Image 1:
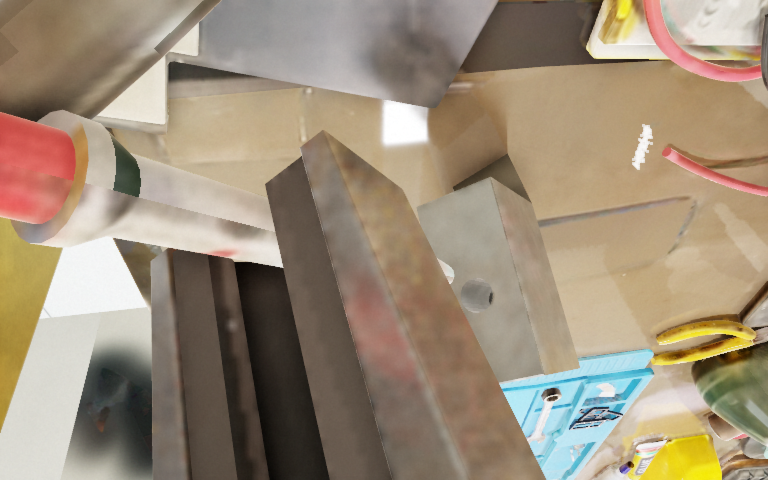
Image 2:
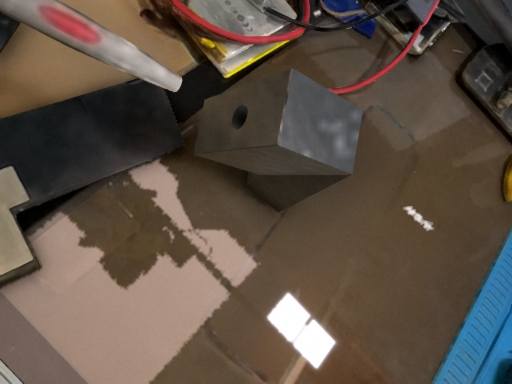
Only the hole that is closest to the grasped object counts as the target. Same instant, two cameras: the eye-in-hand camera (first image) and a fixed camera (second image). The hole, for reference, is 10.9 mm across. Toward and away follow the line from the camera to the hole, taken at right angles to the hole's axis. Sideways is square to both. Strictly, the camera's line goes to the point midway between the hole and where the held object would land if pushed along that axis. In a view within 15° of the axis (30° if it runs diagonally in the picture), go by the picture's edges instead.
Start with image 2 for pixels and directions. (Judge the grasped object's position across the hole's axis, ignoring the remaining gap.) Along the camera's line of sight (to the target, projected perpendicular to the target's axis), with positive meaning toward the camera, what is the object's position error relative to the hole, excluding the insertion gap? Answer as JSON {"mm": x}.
{"mm": -3.8}
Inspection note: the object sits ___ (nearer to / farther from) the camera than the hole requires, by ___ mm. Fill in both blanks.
Farther from, 3.8 mm
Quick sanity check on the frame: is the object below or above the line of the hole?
Above
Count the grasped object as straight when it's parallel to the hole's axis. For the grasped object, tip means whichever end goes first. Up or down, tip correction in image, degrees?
Up 4°
